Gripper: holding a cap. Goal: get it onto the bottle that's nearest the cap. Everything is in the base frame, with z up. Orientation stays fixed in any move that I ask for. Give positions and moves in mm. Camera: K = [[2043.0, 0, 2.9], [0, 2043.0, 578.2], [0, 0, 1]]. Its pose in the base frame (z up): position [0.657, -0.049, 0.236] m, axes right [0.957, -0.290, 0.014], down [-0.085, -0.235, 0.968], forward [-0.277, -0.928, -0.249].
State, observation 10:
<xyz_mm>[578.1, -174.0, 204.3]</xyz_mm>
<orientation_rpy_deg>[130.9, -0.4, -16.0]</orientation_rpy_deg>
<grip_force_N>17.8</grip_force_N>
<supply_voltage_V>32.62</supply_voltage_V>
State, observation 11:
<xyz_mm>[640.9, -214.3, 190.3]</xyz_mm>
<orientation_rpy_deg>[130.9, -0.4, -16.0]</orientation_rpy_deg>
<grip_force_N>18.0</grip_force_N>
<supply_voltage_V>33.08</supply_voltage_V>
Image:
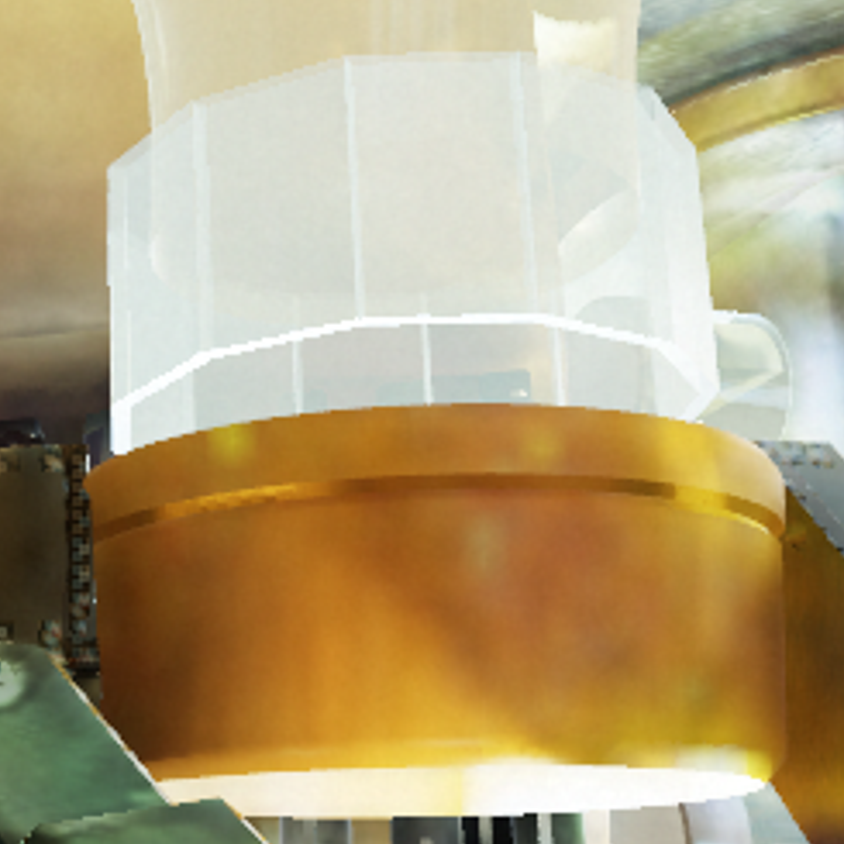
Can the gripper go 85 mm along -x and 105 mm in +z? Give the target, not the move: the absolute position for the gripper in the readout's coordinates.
[555.9, -214.3, 295.3]
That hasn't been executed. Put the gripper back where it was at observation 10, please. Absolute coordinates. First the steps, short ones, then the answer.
Now at [640.9, -214.3, 190.3]
Move by [-62.8, 40.3, 14.0]
x: 640.9 - 62.8 = 578.1
y: -214.3 + 40.3 = -174.0
z: 190.3 + 14.0 = 204.3
Answer: [578.1, -174.0, 204.3]
